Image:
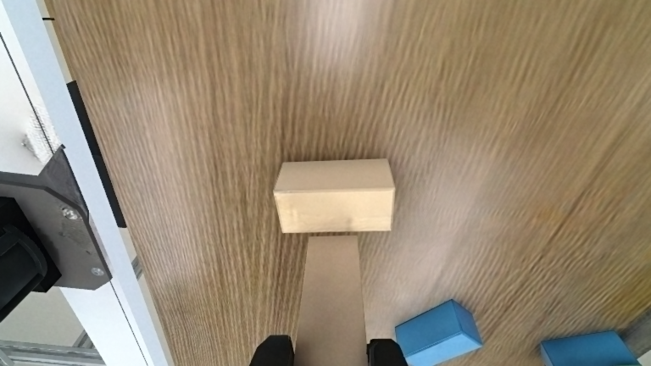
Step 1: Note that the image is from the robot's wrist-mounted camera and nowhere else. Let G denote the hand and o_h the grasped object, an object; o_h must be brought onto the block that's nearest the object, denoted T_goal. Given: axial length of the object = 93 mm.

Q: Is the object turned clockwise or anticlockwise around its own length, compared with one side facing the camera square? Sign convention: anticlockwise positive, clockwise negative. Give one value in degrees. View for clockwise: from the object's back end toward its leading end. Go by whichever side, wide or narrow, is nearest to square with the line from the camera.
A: 5
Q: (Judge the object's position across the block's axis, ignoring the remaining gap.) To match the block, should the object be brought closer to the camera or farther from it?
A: Closer
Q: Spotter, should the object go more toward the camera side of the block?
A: Yes
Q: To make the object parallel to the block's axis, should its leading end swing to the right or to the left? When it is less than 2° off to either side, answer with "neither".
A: neither
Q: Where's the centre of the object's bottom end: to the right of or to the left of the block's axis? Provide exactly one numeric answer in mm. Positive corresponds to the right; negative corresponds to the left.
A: -0.2
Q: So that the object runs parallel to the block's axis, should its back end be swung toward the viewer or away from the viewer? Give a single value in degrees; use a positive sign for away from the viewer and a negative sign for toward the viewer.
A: 10
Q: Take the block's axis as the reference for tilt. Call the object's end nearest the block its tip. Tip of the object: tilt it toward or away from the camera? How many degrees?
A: Toward, 10°
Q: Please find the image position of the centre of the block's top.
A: [334, 212]
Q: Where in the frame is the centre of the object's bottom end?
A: [333, 249]
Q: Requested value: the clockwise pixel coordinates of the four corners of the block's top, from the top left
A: [272, 191], [396, 188], [392, 232], [280, 234]
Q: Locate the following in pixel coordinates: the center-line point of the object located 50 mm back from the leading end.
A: [331, 320]
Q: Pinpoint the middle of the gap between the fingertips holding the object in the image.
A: [330, 347]
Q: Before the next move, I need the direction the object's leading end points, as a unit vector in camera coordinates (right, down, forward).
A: [0.04, -0.42, 0.91]
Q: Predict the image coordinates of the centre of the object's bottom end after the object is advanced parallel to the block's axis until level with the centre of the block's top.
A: [333, 245]
